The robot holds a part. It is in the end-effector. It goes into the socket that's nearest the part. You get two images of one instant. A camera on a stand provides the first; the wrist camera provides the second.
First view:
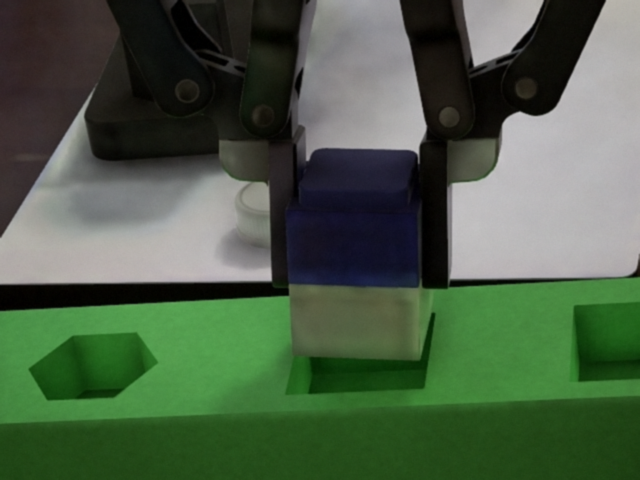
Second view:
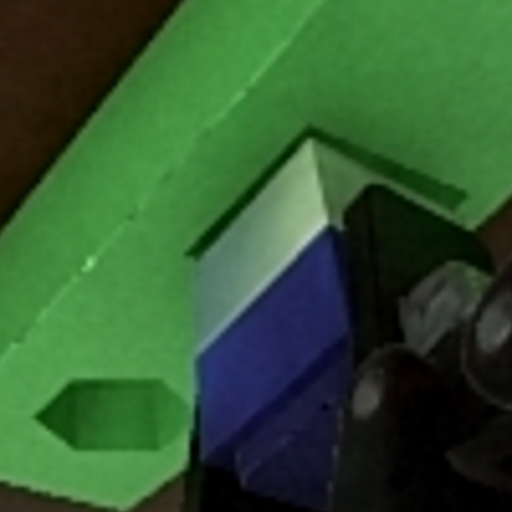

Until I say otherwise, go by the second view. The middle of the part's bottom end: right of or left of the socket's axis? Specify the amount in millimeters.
Left, 1 mm

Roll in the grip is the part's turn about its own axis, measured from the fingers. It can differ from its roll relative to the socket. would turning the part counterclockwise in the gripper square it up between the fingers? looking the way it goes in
yes

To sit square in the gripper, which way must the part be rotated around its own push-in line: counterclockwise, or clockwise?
It must be rotated counterclockwise, by 2 degrees.

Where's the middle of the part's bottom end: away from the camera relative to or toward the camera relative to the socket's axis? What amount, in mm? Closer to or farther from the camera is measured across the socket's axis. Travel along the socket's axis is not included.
Toward, 2 mm

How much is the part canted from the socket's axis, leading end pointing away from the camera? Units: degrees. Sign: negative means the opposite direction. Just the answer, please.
8

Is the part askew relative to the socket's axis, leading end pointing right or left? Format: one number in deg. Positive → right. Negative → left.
1
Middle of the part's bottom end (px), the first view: (364, 330)
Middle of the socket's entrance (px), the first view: (361, 352)
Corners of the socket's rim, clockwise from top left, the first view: (302, 319), (435, 312), (424, 388), (284, 395)
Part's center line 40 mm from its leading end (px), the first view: (359, 183)
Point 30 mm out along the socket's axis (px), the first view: (345, 250)
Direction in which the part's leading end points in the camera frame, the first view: [0.04, 0.91, 0.41]
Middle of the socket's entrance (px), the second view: (328, 226)
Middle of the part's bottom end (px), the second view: (328, 244)
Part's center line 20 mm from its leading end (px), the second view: (346, 333)
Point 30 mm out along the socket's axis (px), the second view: (362, 376)
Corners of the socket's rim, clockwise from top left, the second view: (308, 124), (471, 194), (344, 309), (182, 255)
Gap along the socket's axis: 5 mm
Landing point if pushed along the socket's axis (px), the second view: (322, 219)
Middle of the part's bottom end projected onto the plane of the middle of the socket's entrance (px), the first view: (367, 348)

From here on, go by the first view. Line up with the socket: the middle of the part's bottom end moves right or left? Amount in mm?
Left, 2 mm

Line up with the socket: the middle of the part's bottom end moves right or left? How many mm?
Left, 2 mm
